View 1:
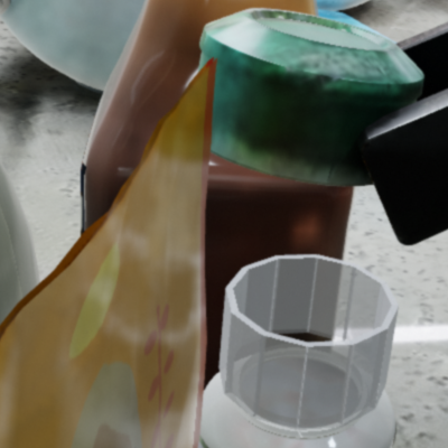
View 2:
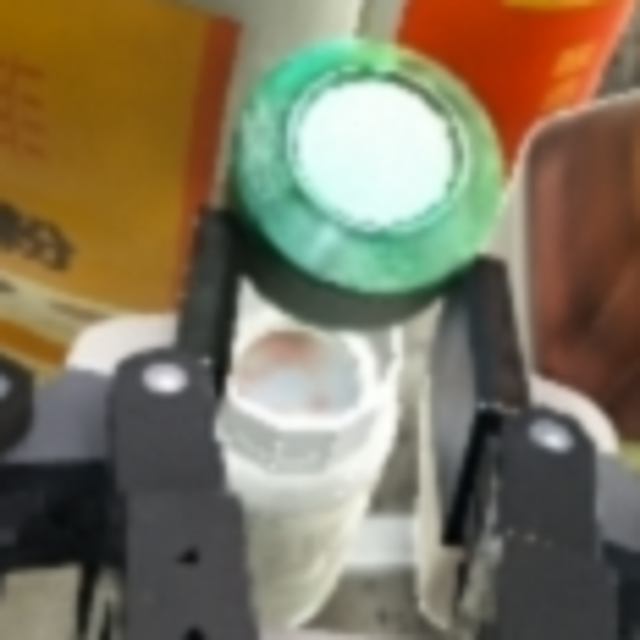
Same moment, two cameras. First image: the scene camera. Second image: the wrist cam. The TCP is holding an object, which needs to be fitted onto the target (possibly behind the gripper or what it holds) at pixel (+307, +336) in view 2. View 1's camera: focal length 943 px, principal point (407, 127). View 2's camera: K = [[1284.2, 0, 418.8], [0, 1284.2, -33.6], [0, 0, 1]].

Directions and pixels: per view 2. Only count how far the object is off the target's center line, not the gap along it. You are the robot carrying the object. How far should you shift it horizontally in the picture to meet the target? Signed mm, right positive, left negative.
-1 mm
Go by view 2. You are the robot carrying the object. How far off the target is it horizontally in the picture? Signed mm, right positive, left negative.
+1 mm
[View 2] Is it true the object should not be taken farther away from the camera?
Yes
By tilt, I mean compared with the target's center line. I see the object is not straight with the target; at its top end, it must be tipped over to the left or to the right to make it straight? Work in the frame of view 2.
It must be tipped to the left.
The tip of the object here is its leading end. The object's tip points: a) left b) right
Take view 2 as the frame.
a
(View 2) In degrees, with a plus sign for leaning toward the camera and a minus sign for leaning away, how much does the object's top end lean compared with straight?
+5°
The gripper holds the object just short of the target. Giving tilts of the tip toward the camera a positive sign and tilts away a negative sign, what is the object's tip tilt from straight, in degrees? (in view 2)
-5°
